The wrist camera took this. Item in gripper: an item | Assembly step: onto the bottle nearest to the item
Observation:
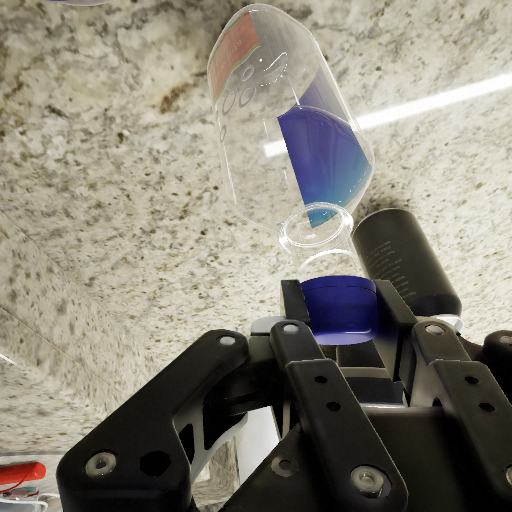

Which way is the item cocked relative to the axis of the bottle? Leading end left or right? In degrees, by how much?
Right, 13°

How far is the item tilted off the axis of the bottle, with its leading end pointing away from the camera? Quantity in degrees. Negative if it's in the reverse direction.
-15

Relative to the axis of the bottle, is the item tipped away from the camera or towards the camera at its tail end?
Away
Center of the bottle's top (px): [328, 270]
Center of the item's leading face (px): [334, 287]
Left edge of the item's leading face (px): [296, 290]
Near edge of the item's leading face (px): [328, 275]
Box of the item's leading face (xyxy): [295, 274, 375, 298]
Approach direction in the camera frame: [-0.14, -0.76, 0.63]
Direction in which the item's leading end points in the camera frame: [0.01, -0.93, 0.37]
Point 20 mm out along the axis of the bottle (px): [341, 313]
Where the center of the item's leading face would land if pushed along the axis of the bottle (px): [329, 270]
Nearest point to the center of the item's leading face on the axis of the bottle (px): [333, 287]
